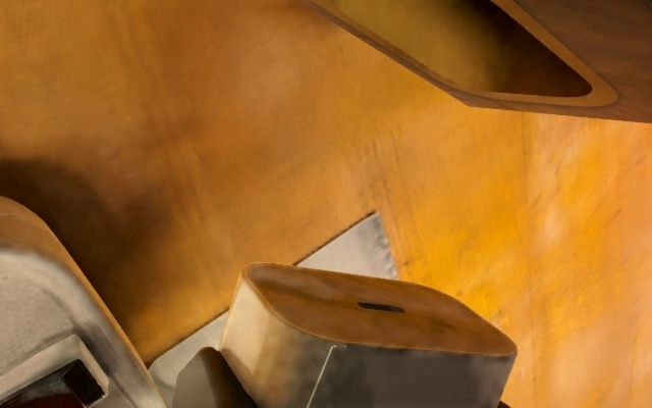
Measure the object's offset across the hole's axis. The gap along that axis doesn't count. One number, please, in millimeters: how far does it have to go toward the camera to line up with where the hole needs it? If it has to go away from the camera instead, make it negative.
-8.1 mm
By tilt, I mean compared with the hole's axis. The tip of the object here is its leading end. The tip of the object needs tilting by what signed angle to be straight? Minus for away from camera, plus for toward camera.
-14°
